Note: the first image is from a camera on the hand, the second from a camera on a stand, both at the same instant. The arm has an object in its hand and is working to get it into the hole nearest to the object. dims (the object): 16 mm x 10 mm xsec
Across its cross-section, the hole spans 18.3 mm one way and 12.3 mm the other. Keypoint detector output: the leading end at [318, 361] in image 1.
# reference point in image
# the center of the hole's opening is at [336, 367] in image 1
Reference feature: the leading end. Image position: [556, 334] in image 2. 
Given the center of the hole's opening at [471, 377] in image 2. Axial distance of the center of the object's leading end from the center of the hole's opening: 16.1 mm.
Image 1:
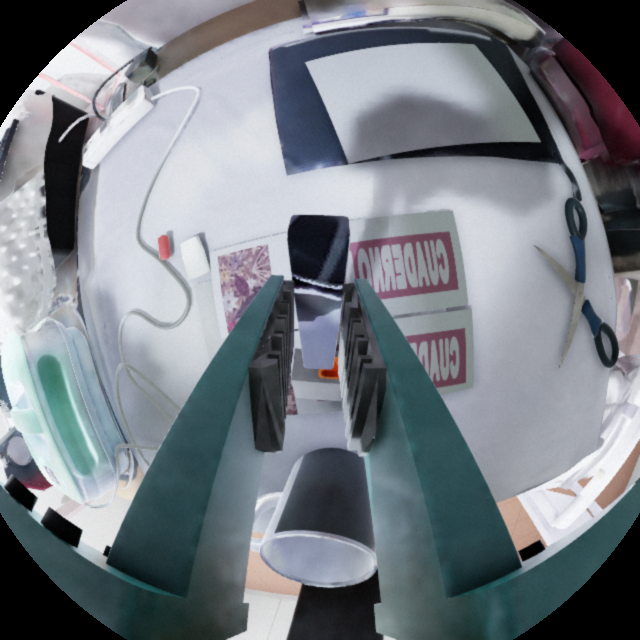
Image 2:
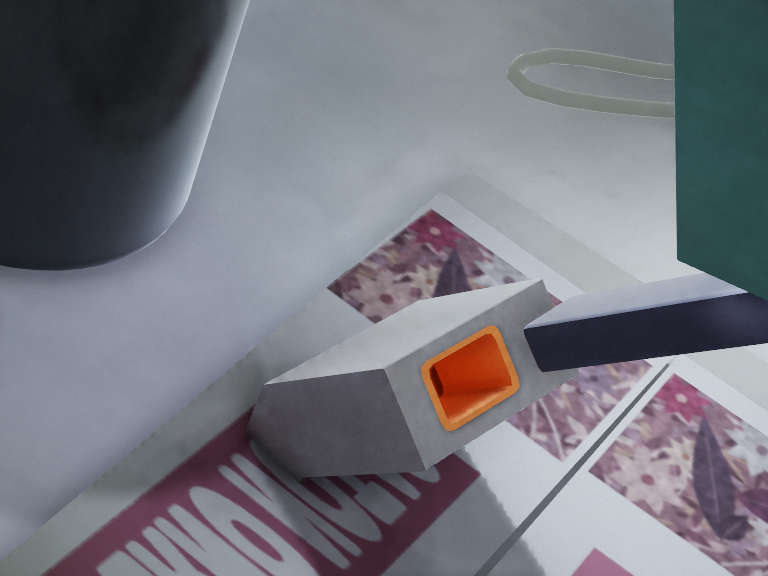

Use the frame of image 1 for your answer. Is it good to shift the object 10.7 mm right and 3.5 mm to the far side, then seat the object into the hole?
Yes. It's already straight, so go ahead.

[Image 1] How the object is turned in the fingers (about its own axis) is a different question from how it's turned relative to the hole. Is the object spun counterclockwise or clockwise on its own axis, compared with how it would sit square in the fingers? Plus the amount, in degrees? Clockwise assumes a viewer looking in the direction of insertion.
Clockwise, 2°
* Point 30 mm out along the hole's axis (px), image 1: [340, 347]
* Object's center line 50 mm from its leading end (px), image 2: [752, 303]
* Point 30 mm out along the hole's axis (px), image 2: [572, 365]
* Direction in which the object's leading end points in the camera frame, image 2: [-0.58, 0.13, 0.80]
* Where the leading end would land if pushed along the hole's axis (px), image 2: [503, 341]
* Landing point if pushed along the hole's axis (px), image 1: [318, 371]

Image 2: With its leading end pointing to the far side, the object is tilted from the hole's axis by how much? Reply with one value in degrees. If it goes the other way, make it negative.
-1
